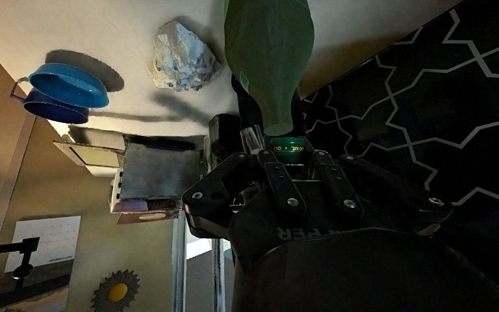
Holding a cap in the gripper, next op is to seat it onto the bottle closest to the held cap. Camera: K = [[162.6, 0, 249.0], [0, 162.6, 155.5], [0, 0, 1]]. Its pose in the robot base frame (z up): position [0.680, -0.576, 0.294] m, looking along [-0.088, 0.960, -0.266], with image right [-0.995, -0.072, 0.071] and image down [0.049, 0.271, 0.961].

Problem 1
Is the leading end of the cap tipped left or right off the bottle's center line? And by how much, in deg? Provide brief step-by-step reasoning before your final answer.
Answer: Leading end at (286, 140)
20 mm back along its center line: (286, 161)
If it were straight, that would be at (289, 161)
The difference has a component of 3.1 px left
At about 1.13 px/mm, that's 3.1 / 1.13 = 2.7 mm
Its tail end leans asin(2.7 / 20) = 8° that way, so its leading end points right
Final answer: Right, 8°

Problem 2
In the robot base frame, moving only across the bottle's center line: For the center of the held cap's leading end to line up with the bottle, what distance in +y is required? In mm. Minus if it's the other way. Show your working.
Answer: Move right ≈ -6.2 mm, along [-0.95, -0.31, 0.00]
Move away from the camera ≈ -14.1 mm, along [-0.31, 0.95, 0.00]
y: -6.2 × -0.31 + -14.1 × 0.95 = -11.5 mm
Final answer: -11.5

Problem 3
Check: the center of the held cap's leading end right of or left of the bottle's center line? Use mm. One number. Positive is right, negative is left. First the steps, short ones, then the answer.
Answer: Leading end at (286, 140), bottle at (278, 130)
Gap along the axis ≈ 5.2 mm
Pushed straight on, it lands at (286, 135)
Its miss has a component of 7.1 px right
Scale that way ≈ 1.14 px/mm
Offset = 7.1 / 1.14 = 6.2 mm
Final answer: +6.2

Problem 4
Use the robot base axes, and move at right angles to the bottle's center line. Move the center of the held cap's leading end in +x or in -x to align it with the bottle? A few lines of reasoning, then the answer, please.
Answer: Move right ≈ -6.2 mm, along [-0.95, -0.31, 0.00]
Move away from the camera ≈ -14.1 mm, along [-0.31, 0.95, 0.00]
x: -6.2 × -0.95 + -14.1 × -0.31 = 10.3 mm
Final answer: +x

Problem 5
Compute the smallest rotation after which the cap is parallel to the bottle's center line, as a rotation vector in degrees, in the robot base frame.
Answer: [12, -4, 0]

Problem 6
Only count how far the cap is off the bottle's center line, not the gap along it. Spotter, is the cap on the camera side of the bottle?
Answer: No

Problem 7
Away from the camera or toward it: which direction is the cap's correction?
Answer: Toward the camera.

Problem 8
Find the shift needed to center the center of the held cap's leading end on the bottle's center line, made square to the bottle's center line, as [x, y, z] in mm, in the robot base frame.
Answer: [10.3, -11.5, 0.0]

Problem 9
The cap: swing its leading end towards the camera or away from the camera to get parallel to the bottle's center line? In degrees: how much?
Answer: Away, 10°

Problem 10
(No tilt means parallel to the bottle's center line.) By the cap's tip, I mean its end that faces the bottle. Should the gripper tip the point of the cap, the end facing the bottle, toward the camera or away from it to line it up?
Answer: Away from it
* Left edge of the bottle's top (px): (263, 132)
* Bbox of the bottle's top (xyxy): [263, 123, 293, 135]
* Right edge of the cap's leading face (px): (304, 139)
